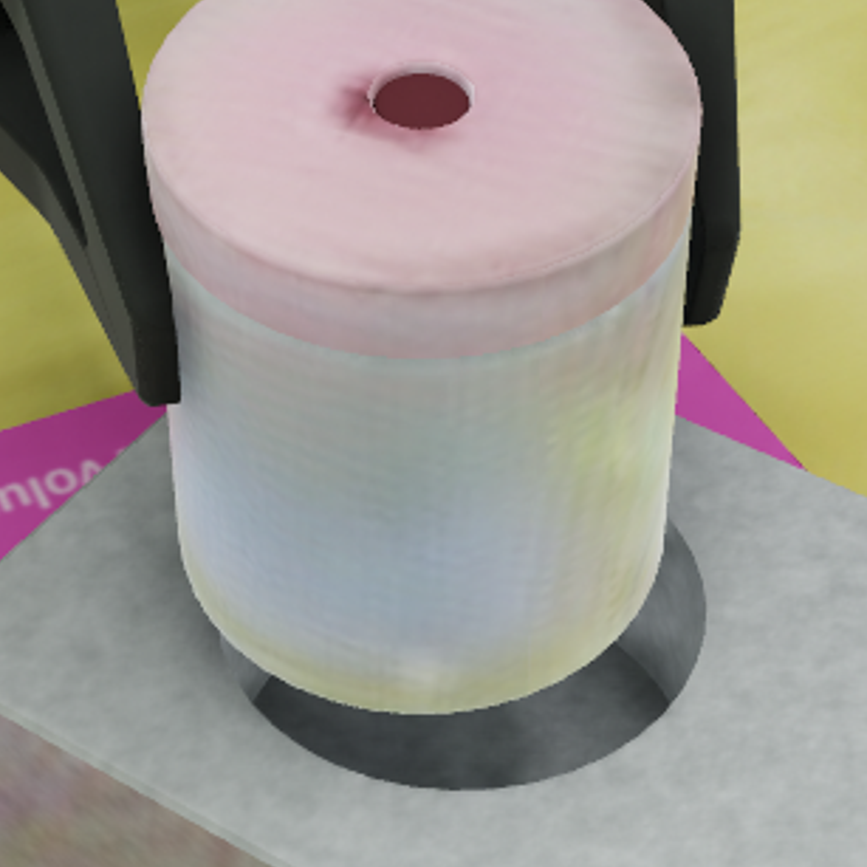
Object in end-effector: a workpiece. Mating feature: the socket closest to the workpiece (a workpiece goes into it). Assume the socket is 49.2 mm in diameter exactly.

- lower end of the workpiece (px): (421, 528)
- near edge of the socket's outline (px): (464, 790)
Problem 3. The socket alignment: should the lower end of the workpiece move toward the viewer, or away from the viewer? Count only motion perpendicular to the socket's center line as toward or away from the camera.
toward
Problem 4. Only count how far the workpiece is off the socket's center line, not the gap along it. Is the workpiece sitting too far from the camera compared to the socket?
Yes
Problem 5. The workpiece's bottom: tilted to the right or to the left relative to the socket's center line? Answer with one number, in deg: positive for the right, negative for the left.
-1
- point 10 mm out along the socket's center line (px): (461, 529)
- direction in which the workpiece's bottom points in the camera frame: [0.00, 0.65, 0.76]
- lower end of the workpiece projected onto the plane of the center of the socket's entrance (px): (422, 565)
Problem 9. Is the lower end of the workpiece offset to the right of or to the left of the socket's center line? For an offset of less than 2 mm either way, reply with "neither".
left
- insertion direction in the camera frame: [0.01, 0.71, 0.71]
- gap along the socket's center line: 5.4 mm
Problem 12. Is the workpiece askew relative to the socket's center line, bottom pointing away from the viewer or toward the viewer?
away
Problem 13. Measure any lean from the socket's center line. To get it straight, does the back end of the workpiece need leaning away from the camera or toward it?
Away from the camera
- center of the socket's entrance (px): (461, 599)
